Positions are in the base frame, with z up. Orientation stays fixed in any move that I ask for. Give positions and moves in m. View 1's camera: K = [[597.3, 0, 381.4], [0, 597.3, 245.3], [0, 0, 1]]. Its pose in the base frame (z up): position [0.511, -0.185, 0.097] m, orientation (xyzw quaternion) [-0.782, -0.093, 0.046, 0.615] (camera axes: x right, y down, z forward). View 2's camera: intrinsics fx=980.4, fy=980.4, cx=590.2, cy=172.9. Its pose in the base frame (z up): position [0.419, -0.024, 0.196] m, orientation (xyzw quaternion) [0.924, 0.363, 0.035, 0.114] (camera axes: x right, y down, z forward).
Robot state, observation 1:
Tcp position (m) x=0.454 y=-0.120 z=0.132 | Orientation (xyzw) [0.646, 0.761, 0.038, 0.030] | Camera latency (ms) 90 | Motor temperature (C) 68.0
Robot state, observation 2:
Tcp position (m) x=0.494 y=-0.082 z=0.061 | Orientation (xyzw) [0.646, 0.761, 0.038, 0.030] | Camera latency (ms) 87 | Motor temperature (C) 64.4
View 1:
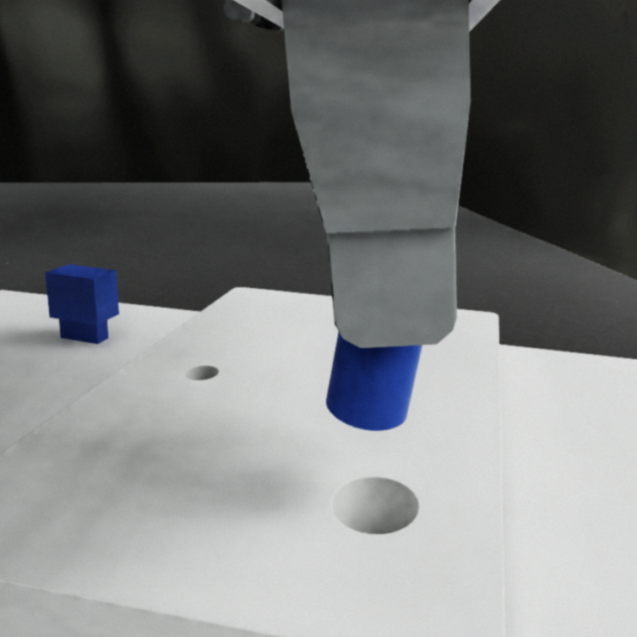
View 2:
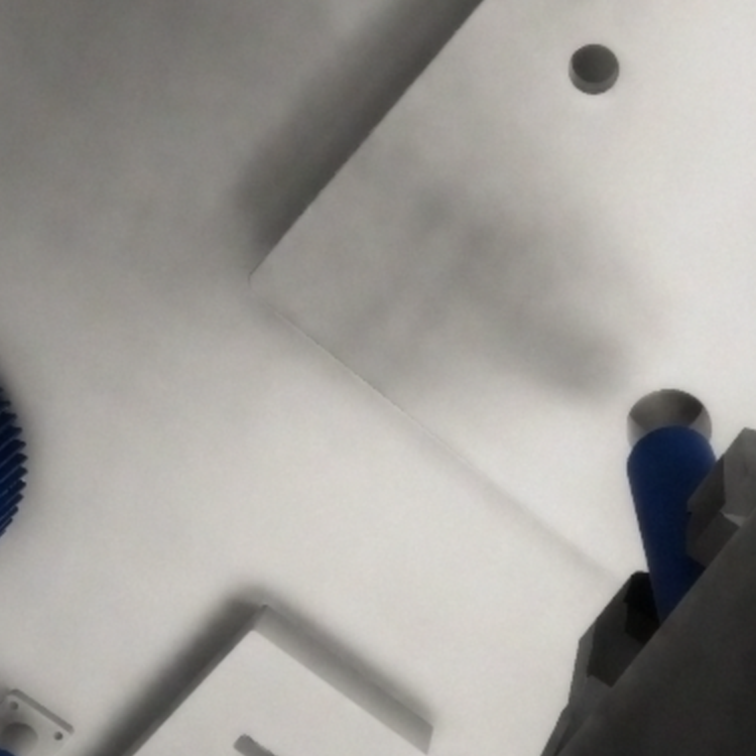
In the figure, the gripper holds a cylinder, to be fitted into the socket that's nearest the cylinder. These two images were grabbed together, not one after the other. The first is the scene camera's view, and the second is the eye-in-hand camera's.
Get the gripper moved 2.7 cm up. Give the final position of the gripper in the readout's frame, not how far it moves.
x=0.494 y=-0.082 z=0.088

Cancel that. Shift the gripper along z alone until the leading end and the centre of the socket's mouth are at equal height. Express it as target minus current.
x=0.000 y=0.000 z=-0.019
